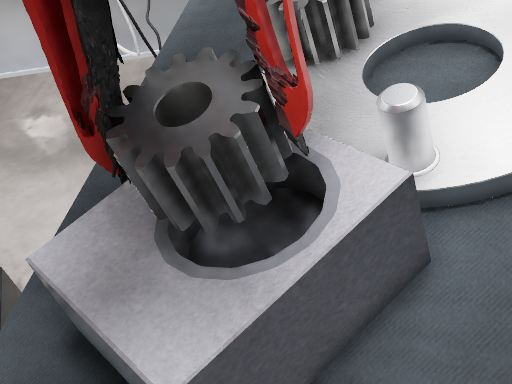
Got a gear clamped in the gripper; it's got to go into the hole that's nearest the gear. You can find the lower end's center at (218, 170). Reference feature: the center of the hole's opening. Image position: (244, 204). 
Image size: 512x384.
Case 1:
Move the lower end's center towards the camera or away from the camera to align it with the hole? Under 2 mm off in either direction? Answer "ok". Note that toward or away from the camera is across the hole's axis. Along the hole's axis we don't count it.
Towards
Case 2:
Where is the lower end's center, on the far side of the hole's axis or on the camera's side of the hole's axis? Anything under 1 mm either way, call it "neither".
Far side
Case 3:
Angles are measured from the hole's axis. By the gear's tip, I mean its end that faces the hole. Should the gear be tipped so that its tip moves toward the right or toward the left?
Its tip should move toward the left.
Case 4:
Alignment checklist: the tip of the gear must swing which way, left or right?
left
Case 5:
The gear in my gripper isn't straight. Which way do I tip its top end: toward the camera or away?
Away from the camera.
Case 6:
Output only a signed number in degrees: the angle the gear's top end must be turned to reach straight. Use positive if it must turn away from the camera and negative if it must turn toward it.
7
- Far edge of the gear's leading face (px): (198, 124)
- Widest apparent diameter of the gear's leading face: 154 px
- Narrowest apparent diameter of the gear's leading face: 107 px
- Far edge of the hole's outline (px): (225, 159)
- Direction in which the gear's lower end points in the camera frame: [0.31, 0.62, 0.73]
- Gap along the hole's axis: 6 mm
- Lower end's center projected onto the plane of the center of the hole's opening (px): (225, 186)
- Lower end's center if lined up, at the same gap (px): (237, 187)
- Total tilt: 8 degrees
